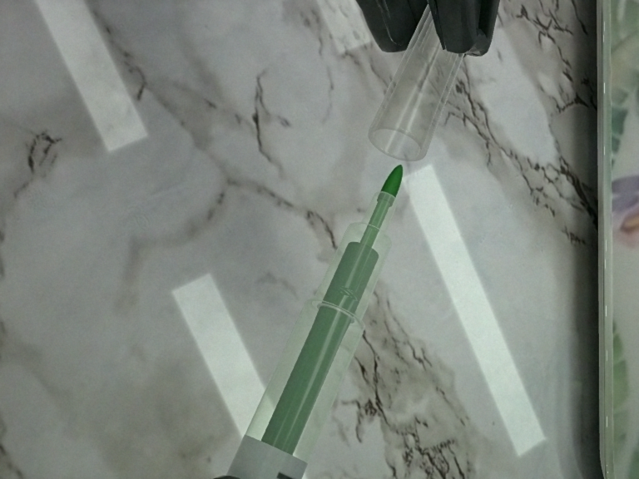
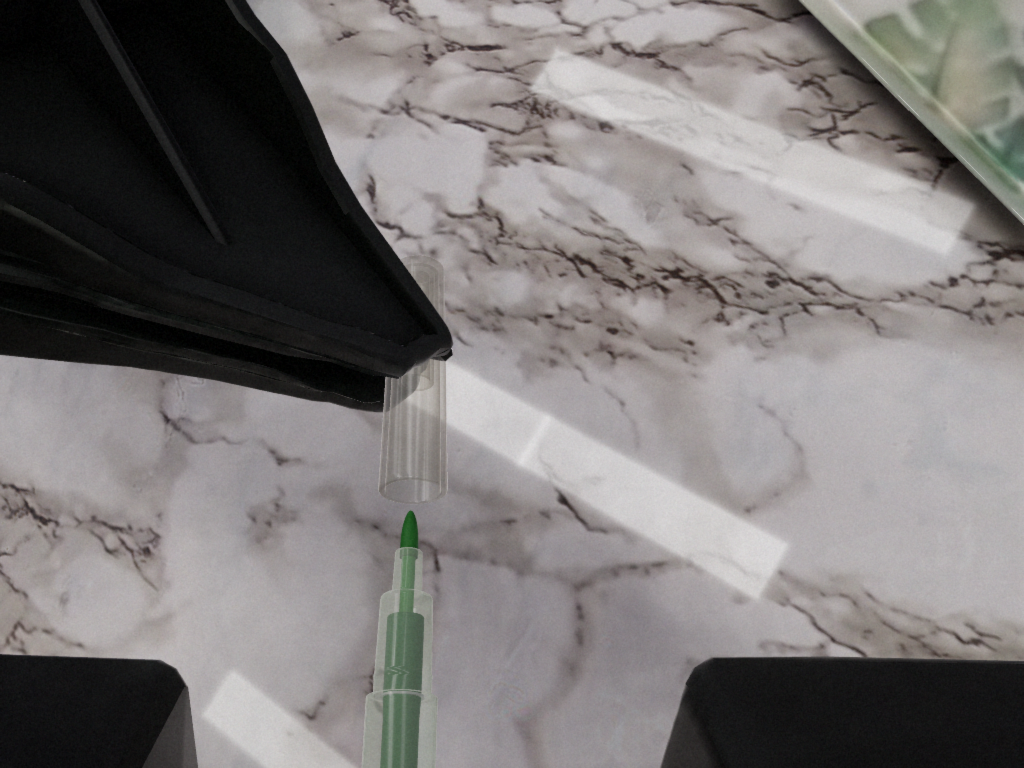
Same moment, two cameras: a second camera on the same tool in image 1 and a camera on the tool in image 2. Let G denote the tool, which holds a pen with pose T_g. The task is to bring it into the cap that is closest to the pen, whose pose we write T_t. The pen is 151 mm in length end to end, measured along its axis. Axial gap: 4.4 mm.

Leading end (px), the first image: [401, 164]
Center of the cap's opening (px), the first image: [396, 144]
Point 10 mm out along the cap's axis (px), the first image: [374, 195]
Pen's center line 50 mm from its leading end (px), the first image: [270, 460]
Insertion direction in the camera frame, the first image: [0.39, -0.87, 0.30]
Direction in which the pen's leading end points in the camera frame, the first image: [0.40, -0.86, 0.32]
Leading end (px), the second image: [410, 510]
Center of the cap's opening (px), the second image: [412, 491]
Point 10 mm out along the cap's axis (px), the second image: [411, 554]
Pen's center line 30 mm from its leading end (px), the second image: [401, 719]
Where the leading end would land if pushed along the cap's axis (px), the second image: [411, 483]
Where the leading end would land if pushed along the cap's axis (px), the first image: [410, 142]
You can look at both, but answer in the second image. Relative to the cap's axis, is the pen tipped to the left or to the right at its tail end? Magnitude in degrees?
Left, 1°
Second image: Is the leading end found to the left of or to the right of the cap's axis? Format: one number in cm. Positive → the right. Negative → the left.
-0.02
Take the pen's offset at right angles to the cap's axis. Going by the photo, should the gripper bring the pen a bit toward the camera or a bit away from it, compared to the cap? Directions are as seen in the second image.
A bit away from the camera, 3.2 mm.
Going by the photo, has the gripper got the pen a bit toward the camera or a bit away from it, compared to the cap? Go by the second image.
A bit toward the camera, 3.2 mm.
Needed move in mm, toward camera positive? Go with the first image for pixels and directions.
-2.4 mm
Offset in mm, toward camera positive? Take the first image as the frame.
2.4 mm
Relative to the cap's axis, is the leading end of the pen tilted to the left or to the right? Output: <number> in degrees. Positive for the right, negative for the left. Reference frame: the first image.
+1
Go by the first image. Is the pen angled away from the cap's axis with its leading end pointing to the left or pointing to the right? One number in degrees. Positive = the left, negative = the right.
-1
